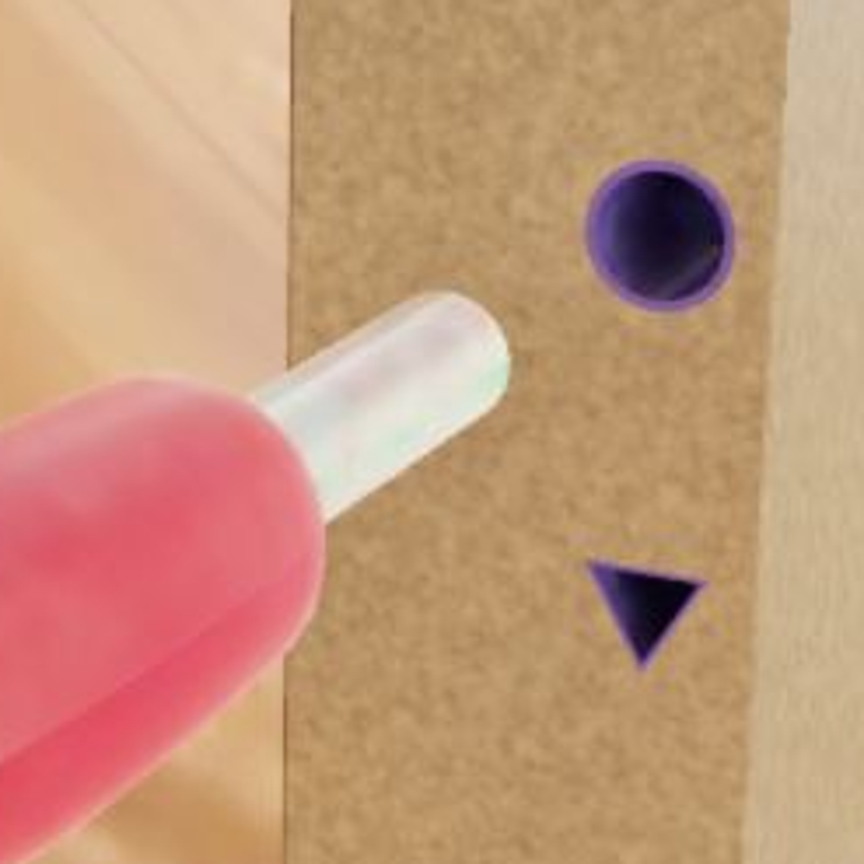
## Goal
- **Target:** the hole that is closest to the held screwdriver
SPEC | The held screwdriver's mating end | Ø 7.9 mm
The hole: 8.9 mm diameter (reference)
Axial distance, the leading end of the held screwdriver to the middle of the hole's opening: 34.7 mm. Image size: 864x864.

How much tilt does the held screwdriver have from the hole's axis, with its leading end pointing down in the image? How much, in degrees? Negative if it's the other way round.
2

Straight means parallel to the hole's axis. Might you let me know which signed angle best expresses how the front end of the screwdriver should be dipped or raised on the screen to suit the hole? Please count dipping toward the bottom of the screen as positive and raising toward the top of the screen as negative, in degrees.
-2°

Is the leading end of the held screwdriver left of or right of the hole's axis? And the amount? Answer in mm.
Left, 1 mm

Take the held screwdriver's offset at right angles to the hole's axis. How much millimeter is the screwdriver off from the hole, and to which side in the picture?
1 mm to the left

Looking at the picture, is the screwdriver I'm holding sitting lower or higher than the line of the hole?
higher

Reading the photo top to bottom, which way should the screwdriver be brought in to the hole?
Toward the bottom

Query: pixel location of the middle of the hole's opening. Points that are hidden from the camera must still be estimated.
[659, 236]

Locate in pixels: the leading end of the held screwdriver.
[447, 355]

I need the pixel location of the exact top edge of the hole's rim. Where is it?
[663, 171]

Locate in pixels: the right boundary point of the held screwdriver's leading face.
[511, 367]

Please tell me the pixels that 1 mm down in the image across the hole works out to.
14.5

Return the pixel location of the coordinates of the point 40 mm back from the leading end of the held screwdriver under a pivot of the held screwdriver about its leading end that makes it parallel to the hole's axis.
[132, 591]

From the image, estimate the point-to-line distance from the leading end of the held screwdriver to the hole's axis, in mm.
2 mm
